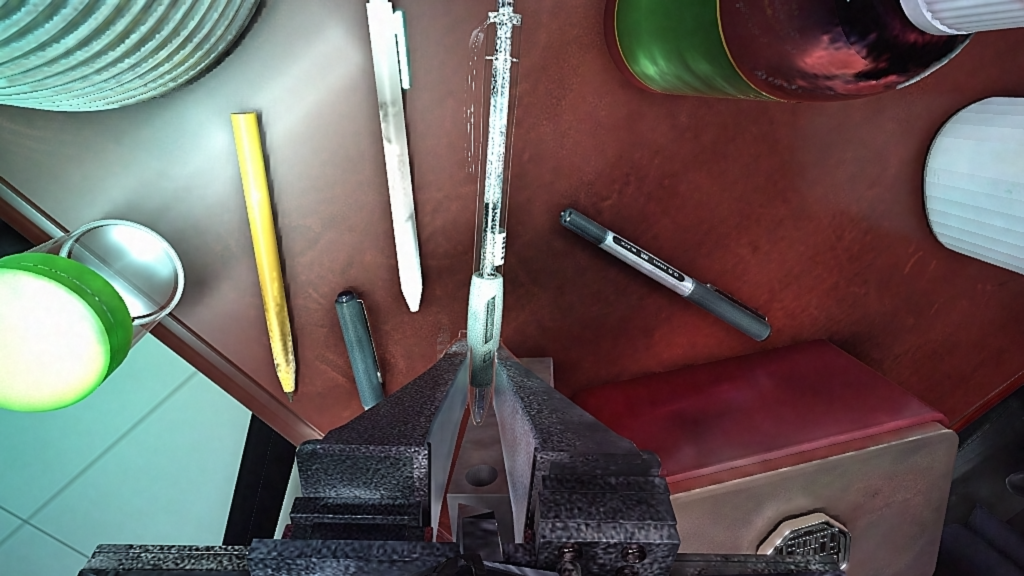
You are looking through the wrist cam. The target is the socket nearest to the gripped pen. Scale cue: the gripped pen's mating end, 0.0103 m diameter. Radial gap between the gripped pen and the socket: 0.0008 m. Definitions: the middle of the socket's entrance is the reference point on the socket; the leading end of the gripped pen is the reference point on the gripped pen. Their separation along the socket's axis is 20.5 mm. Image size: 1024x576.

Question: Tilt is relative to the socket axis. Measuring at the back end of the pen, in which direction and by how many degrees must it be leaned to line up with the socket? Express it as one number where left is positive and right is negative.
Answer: +9°

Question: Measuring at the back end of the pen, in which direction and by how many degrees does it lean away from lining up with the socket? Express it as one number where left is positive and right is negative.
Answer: -9°

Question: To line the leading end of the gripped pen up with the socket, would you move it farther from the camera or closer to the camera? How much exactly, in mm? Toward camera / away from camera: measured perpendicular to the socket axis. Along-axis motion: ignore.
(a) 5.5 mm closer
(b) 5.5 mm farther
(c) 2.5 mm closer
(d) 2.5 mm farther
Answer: c

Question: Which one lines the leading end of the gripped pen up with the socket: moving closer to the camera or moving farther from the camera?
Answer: closer

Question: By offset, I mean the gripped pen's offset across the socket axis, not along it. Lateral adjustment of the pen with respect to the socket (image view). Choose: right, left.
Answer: Left
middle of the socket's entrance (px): [481, 475]
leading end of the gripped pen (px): [477, 423]
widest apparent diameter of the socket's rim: 33 px
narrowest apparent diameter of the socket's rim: 21 px
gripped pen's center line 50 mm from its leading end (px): [486, 292]
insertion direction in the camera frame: [0.07, 0.93, 0.36]
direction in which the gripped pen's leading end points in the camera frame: [-0.08, 0.94, 0.34]
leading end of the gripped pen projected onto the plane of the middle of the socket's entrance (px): [482, 470]
